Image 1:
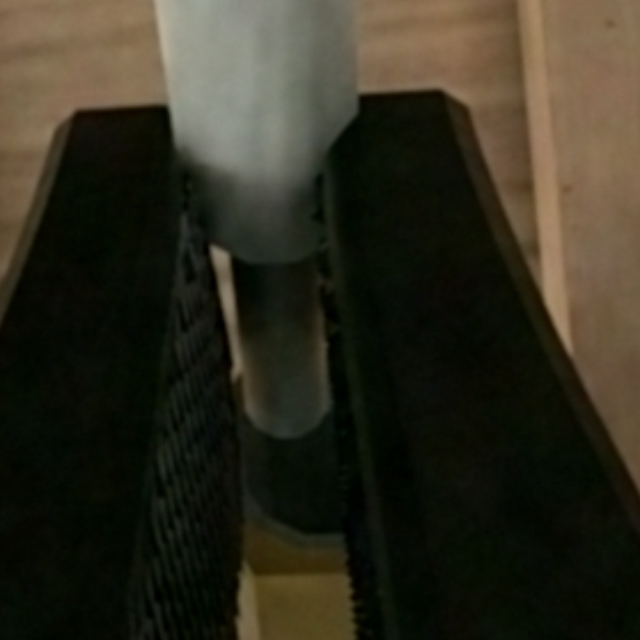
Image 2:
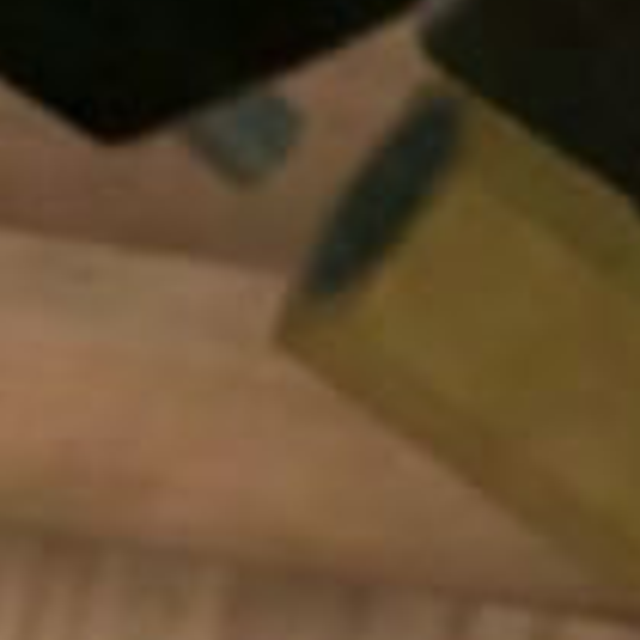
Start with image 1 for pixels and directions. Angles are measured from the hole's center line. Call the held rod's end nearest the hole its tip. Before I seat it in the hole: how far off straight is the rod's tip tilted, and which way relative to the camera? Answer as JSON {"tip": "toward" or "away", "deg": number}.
{"tip": "away", "deg": 6}
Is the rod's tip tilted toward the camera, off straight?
No.
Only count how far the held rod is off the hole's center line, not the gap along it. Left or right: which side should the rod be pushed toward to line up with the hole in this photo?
right
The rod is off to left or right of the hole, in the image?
Left
